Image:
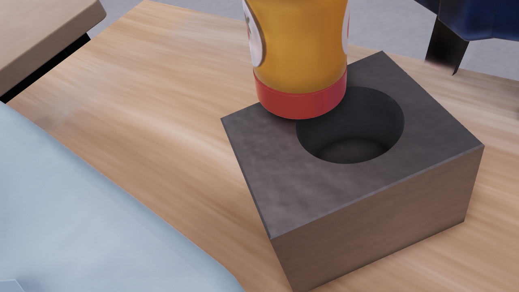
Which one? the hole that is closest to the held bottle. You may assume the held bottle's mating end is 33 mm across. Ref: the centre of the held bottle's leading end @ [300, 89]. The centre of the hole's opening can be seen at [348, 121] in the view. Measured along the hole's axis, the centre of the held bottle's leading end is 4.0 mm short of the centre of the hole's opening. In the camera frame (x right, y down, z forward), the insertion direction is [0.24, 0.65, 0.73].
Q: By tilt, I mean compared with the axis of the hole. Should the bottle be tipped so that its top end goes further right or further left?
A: left

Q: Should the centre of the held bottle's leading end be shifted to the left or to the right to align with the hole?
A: Right

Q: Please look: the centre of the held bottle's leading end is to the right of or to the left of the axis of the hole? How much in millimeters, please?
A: 14.7 mm left

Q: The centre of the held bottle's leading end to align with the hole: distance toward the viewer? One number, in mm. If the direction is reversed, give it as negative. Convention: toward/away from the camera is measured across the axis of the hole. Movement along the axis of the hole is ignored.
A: 16.5

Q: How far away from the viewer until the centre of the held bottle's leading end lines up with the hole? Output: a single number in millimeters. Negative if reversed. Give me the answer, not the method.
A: -16.5

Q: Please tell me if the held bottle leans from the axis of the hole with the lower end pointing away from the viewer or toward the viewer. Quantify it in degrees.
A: 1° away

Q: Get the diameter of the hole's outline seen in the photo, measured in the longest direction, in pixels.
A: 109

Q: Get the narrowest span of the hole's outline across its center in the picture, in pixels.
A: 76

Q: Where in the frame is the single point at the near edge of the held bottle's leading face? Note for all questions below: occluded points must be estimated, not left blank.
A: [304, 121]

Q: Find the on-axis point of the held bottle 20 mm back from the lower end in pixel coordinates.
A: [298, 44]

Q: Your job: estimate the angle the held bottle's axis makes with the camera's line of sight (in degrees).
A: 49

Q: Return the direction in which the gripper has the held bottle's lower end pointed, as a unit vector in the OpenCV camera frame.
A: [0.12, 0.65, 0.75]

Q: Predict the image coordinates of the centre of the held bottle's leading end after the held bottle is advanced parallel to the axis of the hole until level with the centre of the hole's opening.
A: [302, 97]
